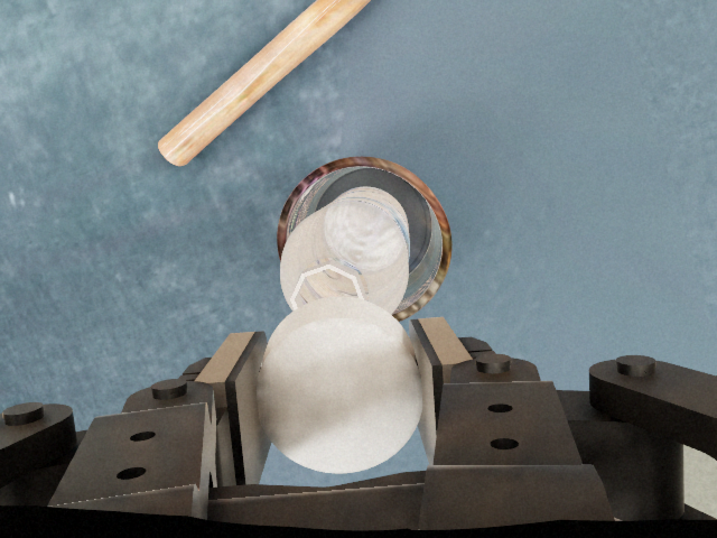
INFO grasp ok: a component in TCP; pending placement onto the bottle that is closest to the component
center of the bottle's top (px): (327, 301)
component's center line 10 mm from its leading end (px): (339, 391)
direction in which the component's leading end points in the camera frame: [-0.02, -0.25, 0.97]
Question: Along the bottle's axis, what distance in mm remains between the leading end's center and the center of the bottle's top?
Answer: Can't tell exactly when looking along the axis: about 88 to 112 mm. A side view would help.
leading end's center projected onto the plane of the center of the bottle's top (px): (367, 284)
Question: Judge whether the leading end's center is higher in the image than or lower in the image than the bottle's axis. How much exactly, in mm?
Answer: higher, 6.1 mm
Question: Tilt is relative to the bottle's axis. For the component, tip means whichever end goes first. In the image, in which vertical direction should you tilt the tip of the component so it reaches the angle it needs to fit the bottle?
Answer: Down
